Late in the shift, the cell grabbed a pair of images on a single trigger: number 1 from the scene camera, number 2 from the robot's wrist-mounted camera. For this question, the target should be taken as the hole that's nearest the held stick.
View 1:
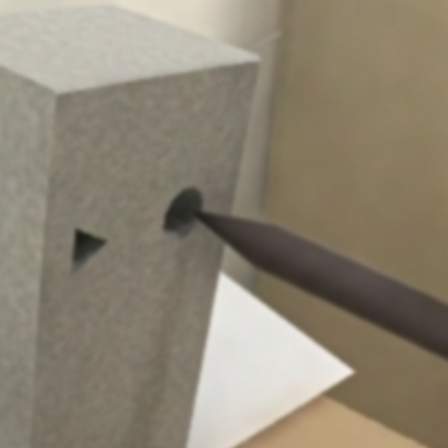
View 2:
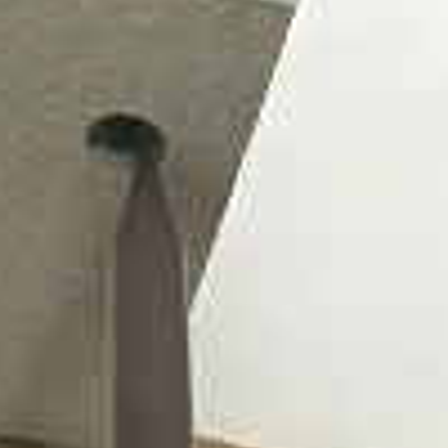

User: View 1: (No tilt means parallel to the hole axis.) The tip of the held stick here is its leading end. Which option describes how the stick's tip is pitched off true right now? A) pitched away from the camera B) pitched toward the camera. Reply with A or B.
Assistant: B
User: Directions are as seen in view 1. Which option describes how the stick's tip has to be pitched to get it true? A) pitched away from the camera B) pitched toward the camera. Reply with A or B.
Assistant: A
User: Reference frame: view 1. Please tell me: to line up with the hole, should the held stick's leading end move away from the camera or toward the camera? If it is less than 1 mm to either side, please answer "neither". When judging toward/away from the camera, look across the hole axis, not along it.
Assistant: Toward
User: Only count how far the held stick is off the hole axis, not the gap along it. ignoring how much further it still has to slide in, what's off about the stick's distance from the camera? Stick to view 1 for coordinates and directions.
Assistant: it's too far
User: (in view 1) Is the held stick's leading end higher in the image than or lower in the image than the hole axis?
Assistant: Higher
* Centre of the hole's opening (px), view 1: [183, 214]
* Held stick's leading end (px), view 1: [193, 212]
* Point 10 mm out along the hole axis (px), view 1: [229, 238]
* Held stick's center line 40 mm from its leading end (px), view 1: [407, 312]
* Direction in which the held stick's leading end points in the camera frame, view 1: [-0.84, -0.41, 0.37]
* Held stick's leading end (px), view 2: [145, 149]
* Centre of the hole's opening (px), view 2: [125, 143]
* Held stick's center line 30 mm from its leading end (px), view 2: [150, 366]
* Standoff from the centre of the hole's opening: 0 mm
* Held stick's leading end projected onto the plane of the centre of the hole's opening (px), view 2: [145, 148]
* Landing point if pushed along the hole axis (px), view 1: [192, 211]
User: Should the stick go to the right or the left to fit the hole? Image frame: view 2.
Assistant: It should go to the left.
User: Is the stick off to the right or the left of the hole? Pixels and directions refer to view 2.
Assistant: It's off to the right.
